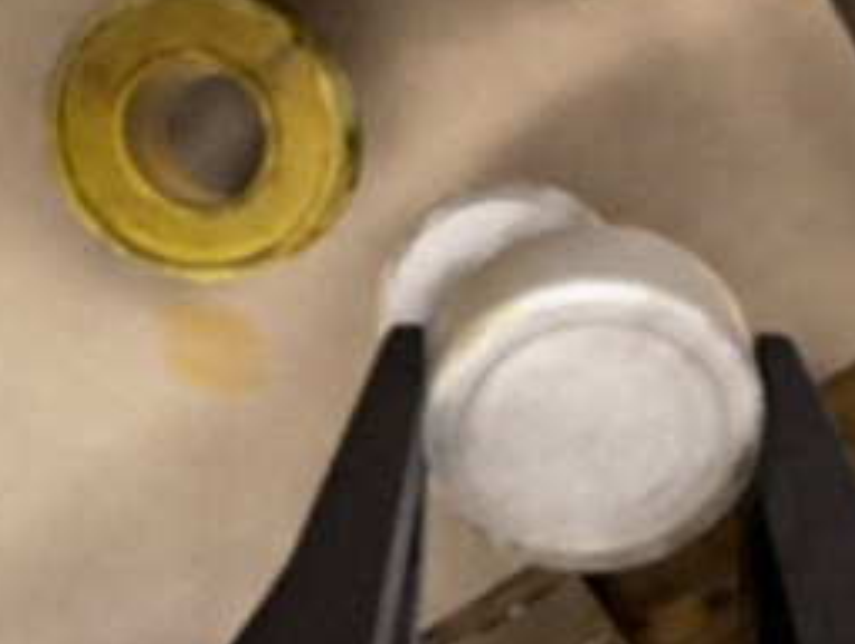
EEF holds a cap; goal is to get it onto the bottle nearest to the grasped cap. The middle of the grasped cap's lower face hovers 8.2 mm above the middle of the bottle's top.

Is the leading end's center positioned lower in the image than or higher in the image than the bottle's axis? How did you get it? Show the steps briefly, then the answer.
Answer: Leading end at (589, 371), bottle at (506, 323)
Gap along the axis ≈ 8.2 mm
Pushed straight on, it lands at (587, 359)
Its miss has a component of 36.3 px toward the bottom of the picture
Scale that way ≈ 9.72 px/mm
Offset = 36.3 / 9.72 = 3.7 mm
Final answer: lower

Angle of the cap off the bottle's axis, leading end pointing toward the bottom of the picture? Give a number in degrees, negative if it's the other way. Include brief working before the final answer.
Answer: Leading end at (589, 371)
10 mm back along its center line: (592, 428)
If it were straight, that would be at (593, 387)
The difference has a component of 42.6 px toward the bottom of the picture
At about 10.75 px/mm, that's 42.6 / 10.75 = 4.0 mm
Its rear end leans asin(4.0 / 10) = 24° that way, so its leading end points toward the top of the picture
Final answer: -24

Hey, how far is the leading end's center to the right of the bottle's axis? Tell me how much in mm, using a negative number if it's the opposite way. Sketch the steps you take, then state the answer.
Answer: Leading end at (589, 371), bottle at (506, 323)
Gap along the axis ≈ 8.2 mm
Pushed straight on, it lands at (587, 359)
Its miss has a component of 79.9 px to the right
Scale that way ≈ 9.8 px/mm
Offset = 79.9 / 9.8 = 8.2 mm
Final answer: 8.2

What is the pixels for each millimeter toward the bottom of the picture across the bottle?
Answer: 9.8

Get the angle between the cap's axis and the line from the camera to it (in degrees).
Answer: 32

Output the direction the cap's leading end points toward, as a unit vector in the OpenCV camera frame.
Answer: [-0.07, -0.58, 0.81]

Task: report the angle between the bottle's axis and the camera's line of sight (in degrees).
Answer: 7

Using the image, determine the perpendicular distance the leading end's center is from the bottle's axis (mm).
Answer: 9.0
